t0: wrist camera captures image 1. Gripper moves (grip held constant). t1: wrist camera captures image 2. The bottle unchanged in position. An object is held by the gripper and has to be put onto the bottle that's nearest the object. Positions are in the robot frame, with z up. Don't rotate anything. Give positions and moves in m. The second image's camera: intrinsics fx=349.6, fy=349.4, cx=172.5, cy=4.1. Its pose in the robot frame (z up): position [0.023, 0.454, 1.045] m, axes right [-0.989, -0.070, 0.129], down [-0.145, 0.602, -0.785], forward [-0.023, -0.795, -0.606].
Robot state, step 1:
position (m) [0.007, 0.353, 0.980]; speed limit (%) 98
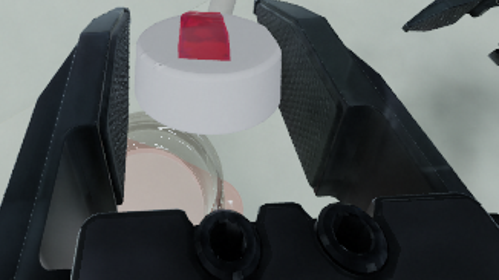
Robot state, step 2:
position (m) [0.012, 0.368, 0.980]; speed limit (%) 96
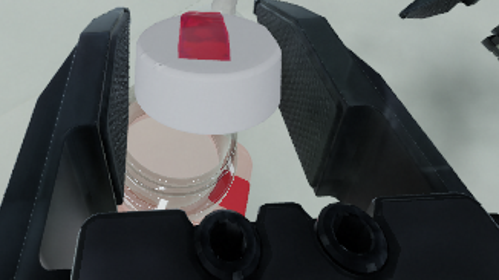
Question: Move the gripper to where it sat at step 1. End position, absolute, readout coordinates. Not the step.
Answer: [0.007, 0.353, 0.980]
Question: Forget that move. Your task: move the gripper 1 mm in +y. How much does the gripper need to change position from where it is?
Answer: [0.000, 0.001, 0.000]
